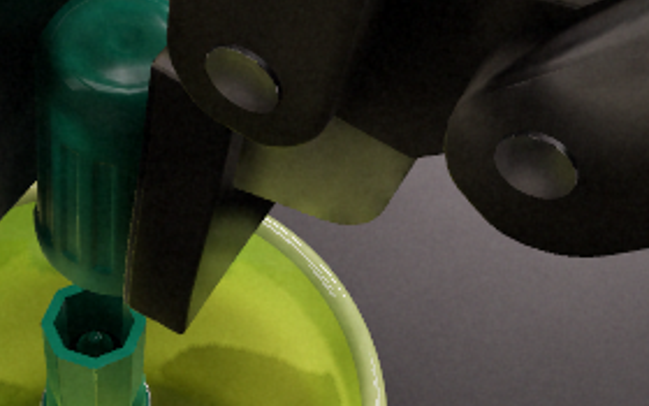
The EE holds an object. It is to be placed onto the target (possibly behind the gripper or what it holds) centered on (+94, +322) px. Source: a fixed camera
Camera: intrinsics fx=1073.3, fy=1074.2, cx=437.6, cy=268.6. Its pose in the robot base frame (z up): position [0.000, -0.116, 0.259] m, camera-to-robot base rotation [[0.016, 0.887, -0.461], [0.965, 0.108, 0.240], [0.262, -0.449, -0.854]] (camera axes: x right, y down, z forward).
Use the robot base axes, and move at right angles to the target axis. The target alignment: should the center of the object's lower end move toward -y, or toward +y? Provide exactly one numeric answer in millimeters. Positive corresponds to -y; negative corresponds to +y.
2.9

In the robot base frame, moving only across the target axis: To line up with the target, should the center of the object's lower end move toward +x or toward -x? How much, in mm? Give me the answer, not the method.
+x, 0.5 mm

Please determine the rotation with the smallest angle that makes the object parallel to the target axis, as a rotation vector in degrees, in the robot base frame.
[0, -1, 0]

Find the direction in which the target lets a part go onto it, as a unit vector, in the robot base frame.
[0.00, 0.00, -1.00]

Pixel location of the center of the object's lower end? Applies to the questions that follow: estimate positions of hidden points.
[119, 226]

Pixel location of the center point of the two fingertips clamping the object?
[110, 189]

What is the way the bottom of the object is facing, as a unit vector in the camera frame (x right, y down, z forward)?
[-0.27, 0.44, 0.86]

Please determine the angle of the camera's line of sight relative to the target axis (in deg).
24 degrees

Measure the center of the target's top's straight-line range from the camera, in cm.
14.6 cm

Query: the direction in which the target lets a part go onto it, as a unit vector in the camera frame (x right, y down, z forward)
[-0.26, 0.45, 0.85]

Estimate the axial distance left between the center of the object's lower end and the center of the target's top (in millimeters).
25.3 mm

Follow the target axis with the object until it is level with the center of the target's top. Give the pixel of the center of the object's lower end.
[117, 320]

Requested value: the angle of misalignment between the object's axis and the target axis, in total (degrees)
1 degree
